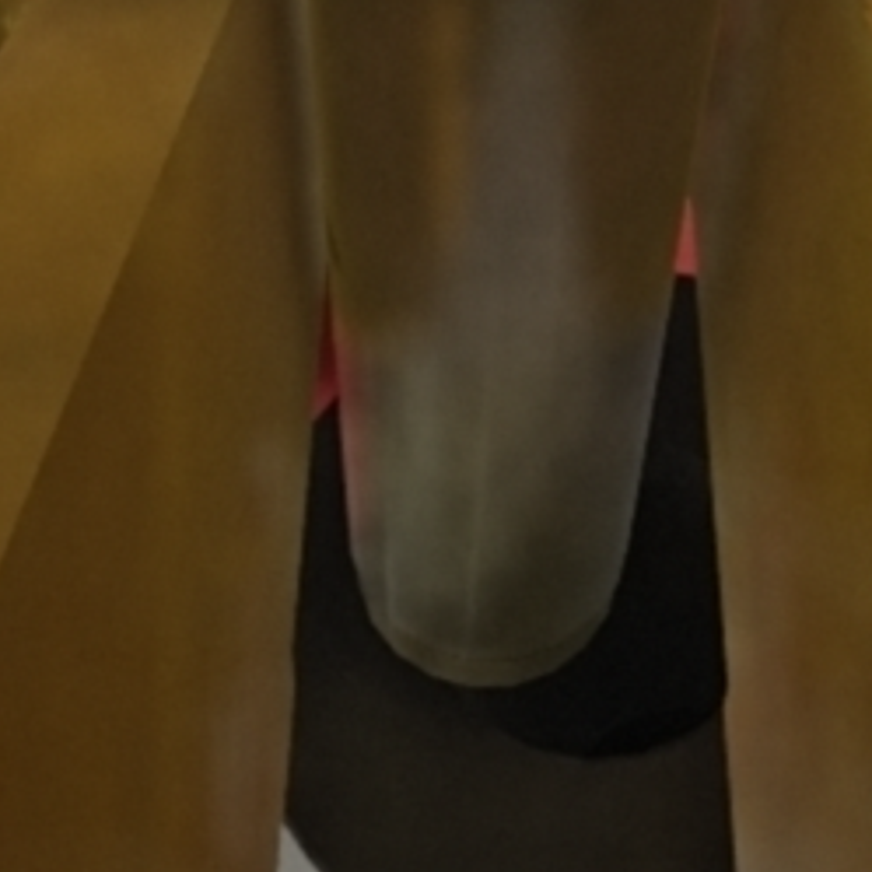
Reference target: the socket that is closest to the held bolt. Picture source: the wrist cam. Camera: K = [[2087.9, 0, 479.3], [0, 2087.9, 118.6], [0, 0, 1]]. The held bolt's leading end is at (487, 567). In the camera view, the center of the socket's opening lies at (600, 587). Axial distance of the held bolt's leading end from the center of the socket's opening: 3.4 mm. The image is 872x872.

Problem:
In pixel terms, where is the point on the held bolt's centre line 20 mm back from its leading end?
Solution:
(498, 330)
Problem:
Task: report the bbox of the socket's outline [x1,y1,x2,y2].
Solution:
[430, 431, 775, 758]
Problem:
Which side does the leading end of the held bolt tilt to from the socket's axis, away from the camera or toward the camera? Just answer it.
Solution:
away
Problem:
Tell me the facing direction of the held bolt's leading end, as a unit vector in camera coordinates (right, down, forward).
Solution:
[-0.02, 0.58, 0.81]
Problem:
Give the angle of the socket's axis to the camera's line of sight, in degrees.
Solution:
25.1°
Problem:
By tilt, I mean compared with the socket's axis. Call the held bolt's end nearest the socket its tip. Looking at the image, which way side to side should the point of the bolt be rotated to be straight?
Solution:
Right
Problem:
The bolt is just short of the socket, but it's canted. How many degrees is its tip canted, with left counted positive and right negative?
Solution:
+10.5°
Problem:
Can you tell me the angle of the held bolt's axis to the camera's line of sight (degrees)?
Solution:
23.6°
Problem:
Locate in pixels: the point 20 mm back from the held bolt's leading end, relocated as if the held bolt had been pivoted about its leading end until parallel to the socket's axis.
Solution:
(384, 324)
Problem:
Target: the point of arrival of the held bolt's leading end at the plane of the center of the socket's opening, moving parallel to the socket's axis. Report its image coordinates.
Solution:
(501, 600)
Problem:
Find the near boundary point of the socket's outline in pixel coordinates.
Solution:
(663, 746)
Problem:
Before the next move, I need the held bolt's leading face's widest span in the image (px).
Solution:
257 px
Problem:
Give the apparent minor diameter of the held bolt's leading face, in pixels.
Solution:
238 px
